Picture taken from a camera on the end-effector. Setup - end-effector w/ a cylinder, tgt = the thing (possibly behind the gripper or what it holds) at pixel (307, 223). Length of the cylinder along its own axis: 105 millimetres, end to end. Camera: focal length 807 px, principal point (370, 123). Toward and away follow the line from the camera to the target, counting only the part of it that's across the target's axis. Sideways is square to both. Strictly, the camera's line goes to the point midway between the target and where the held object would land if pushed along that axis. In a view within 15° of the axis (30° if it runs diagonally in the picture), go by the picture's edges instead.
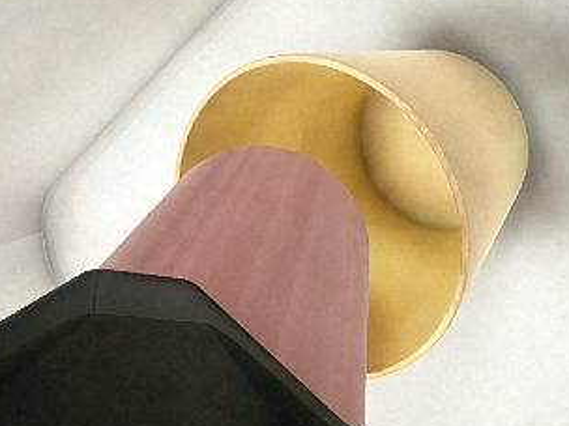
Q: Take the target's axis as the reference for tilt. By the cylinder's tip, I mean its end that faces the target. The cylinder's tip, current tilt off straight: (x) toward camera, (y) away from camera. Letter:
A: y
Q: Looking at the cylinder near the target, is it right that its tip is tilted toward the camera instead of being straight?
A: No
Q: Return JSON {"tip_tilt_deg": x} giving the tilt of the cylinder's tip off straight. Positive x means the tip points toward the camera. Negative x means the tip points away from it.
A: {"tip_tilt_deg": -24}
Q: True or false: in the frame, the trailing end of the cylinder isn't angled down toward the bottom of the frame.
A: False
